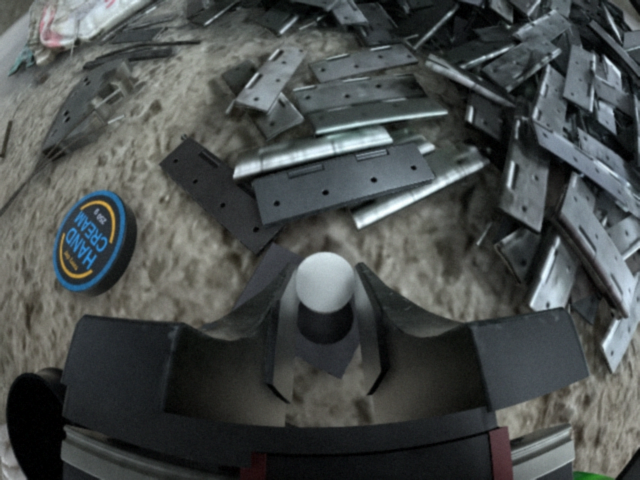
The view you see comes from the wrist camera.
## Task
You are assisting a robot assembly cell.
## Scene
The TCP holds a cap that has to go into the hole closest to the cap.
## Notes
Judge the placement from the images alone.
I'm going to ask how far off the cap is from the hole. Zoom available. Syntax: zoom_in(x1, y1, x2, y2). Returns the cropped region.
zoom_in(230, 210, 400, 380)
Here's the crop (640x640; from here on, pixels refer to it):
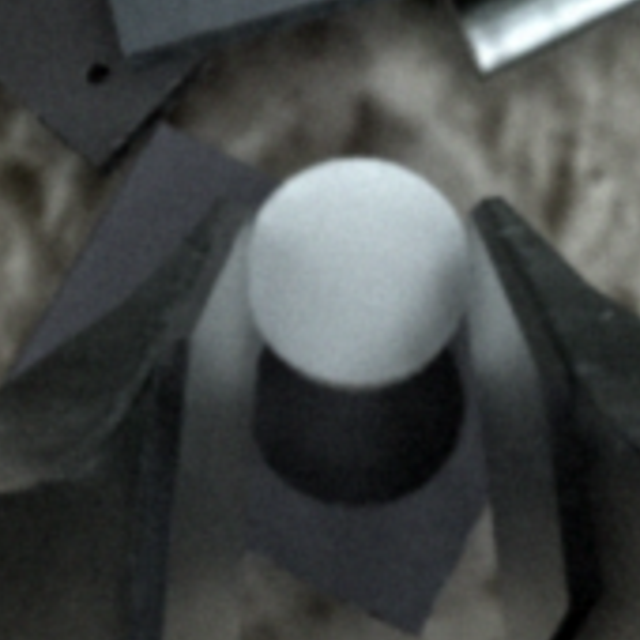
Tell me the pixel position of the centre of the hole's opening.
(355, 393)
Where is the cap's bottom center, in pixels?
(357, 285)
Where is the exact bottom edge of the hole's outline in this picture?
(355, 507)
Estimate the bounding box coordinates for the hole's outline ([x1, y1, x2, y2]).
[242, 283, 468, 506]
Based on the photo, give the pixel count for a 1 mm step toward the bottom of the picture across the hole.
6.9
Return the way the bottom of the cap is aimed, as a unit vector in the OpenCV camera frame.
[0.03, 0.30, 0.95]
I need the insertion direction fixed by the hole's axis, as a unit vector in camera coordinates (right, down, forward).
[0.02, 0.38, 0.93]
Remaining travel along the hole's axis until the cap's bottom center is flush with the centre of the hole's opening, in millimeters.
Unclear from nearly end-on: roughly 0 to 10 mm. A side view would settle it.
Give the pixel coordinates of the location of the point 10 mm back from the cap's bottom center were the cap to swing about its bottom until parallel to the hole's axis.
(357, 268)
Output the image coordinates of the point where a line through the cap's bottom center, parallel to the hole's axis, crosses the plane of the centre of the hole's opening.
(357, 293)
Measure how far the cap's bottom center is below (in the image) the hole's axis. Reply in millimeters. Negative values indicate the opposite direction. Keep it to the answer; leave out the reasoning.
-15
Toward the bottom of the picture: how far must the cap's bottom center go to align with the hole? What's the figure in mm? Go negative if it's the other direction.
15
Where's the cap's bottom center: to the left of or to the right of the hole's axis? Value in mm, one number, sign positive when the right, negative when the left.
0
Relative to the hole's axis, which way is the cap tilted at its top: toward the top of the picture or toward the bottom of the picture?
down
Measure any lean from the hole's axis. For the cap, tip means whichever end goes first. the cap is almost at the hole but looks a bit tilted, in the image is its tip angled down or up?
its tip is angled up.
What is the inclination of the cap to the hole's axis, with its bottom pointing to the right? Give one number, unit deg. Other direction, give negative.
1
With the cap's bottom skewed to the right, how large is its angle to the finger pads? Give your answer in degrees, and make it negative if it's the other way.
1
